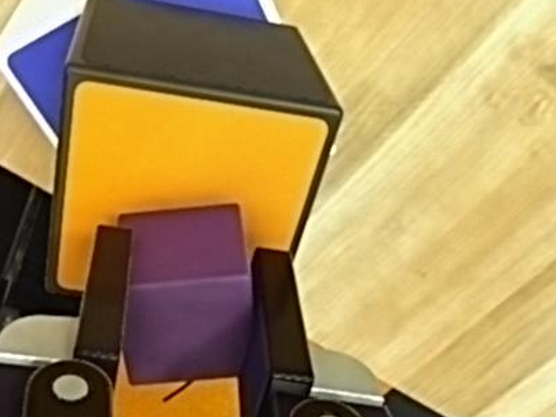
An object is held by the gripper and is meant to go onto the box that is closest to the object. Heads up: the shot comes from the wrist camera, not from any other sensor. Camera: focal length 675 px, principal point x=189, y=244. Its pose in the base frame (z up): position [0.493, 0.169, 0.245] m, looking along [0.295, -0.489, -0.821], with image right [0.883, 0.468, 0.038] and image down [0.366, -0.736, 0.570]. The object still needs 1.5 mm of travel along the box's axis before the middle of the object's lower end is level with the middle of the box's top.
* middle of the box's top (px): x=183, y=210
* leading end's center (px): x=184, y=255
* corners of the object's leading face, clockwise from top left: x=117, y=211, x=239, y=200, x=245, y=295, x=134, y=305
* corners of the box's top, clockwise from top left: x=63, y=64, x=347, y=111, x=275, y=322, x=44, y=294
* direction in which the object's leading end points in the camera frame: [-0.02, -0.57, 0.82]
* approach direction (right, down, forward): [-0.04, -0.57, 0.82]
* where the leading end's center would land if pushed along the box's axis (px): x=184, y=251
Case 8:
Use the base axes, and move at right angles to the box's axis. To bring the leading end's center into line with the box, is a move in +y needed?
yes
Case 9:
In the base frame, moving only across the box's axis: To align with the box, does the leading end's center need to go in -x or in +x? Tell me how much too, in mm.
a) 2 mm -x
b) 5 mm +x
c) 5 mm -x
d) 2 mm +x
c
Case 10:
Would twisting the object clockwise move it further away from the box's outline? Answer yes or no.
No
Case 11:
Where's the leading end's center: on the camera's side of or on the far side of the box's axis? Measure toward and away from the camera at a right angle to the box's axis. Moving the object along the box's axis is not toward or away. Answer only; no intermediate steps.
far side
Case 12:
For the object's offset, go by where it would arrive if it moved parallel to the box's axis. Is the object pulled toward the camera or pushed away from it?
pushed
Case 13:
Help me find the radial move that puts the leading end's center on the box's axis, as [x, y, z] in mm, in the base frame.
[-5.0, 9.3, 0.0]
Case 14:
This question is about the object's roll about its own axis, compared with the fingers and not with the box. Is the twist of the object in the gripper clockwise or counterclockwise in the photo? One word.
counterclockwise
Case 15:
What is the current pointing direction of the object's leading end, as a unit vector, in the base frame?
[0.01, 0.01, -1.00]
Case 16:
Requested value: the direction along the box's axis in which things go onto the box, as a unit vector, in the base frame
[0.00, 0.00, -1.00]
